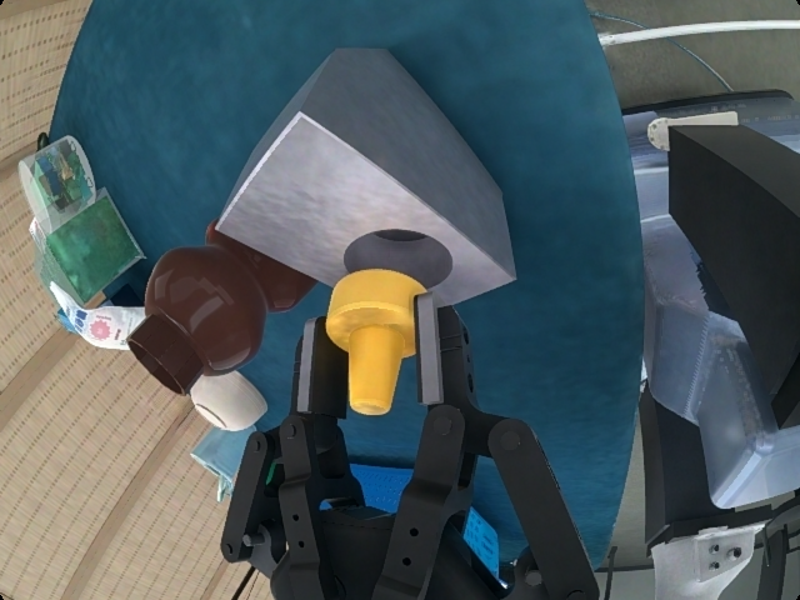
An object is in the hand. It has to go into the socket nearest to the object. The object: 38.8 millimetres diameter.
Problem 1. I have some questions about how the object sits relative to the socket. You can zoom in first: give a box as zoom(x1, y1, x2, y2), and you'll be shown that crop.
zoom(240, 190, 530, 480)
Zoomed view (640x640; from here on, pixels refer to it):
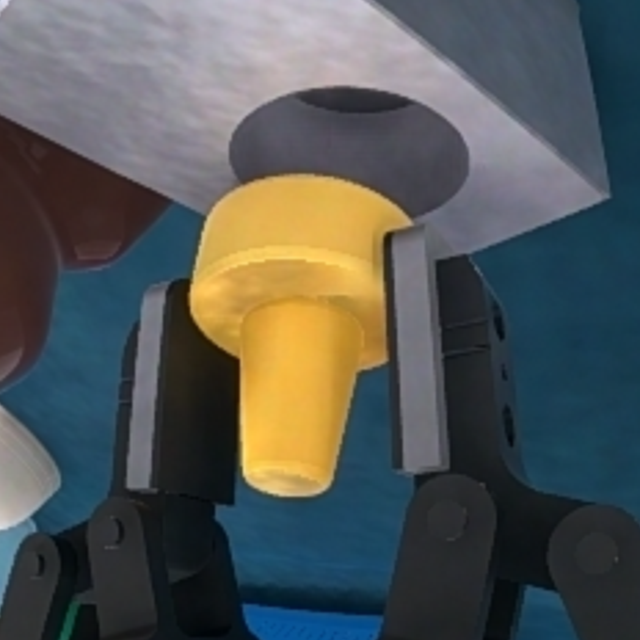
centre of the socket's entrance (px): [348, 165]
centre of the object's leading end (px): [312, 242]
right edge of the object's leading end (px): [419, 252]
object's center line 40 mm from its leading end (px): [289, 454]
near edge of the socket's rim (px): [357, 86]
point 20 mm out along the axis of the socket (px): [342, 274]
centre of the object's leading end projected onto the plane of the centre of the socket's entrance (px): [314, 213]
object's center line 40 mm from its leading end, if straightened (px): [295, 464]
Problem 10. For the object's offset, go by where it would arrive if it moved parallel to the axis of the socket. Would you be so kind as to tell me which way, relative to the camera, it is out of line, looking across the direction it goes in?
Away from the camera
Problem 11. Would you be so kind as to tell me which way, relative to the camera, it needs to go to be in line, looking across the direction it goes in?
Toward the camera
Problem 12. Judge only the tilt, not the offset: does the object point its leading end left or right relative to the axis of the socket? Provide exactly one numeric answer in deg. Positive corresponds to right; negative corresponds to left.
1
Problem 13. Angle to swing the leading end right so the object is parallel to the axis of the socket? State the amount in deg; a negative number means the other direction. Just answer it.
-1
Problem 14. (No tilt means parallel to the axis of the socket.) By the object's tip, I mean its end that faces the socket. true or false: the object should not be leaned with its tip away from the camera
true
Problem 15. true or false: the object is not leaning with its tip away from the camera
false
